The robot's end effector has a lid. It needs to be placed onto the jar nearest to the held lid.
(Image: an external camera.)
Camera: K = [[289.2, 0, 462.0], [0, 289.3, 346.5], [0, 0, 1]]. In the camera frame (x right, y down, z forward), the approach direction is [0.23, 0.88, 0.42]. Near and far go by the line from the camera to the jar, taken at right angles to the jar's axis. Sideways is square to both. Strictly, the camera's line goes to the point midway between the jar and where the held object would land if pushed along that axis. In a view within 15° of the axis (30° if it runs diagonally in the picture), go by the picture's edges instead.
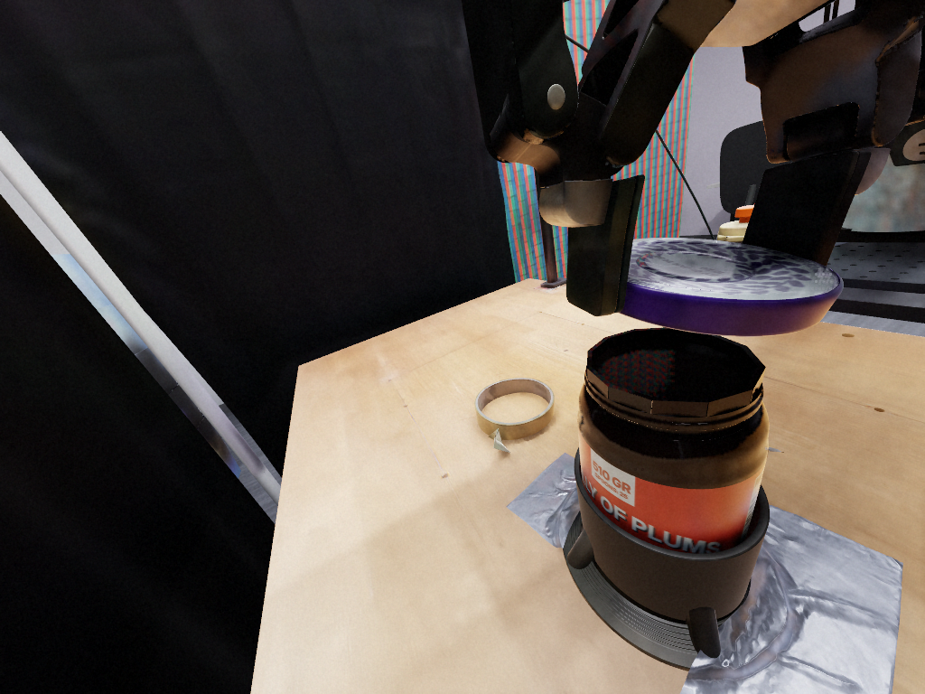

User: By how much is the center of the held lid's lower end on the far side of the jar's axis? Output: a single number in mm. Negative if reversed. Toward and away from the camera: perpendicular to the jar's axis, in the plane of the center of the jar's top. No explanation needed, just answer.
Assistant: -6

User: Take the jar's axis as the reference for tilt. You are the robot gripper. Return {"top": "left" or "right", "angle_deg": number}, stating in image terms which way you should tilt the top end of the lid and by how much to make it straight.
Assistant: {"top": "left", "angle_deg": 12}

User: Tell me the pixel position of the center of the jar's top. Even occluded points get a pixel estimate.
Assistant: (663,357)

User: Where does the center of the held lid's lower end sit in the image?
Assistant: (682,289)

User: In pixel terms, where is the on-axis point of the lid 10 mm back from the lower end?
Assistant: (692,260)

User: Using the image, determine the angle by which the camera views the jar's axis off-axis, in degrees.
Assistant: 60°

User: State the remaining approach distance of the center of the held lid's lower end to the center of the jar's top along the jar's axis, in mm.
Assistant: 31 mm

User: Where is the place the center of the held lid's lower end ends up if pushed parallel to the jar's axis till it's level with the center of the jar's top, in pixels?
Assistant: (675,366)

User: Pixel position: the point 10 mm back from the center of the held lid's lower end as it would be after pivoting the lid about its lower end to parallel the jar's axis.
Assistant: (684,260)
